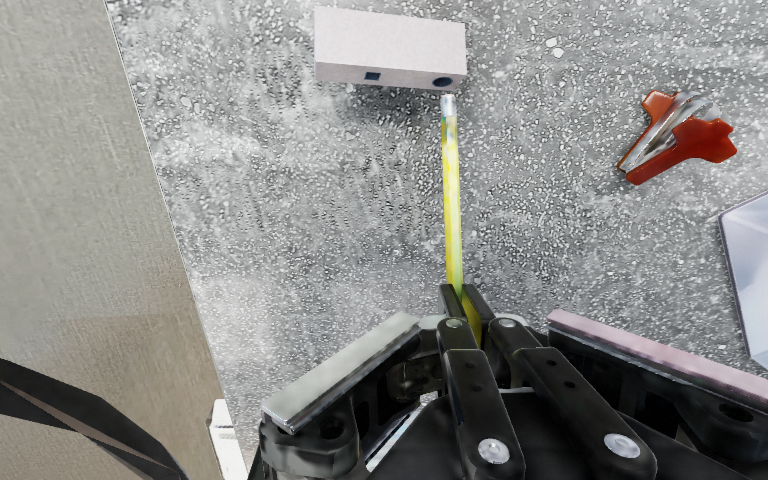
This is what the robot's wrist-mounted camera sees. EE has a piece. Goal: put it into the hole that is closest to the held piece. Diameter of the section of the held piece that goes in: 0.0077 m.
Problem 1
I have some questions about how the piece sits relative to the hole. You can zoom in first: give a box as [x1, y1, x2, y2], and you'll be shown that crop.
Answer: [390, 70, 500, 180]
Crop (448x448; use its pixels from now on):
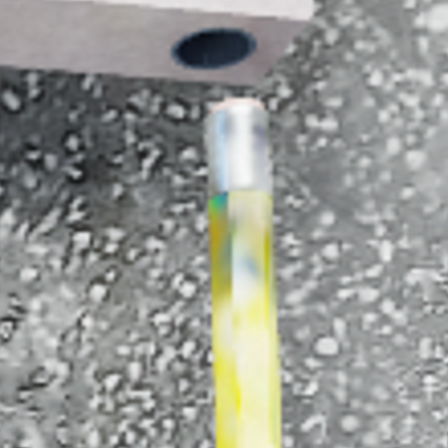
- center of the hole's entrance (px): [213, 49]
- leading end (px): [233, 107]
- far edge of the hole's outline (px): [214, 66]
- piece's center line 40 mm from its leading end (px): [245, 438]

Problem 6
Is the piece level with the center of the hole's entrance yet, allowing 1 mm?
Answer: no
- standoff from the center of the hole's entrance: 6 mm
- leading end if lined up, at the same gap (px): [215, 101]
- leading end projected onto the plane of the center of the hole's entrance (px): [231, 55]

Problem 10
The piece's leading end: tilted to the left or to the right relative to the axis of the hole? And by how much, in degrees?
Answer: 0 degrees

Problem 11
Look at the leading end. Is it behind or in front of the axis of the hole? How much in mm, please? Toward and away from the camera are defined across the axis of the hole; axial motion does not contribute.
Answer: behind, 2 mm

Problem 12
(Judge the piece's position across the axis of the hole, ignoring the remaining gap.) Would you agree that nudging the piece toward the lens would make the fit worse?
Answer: No
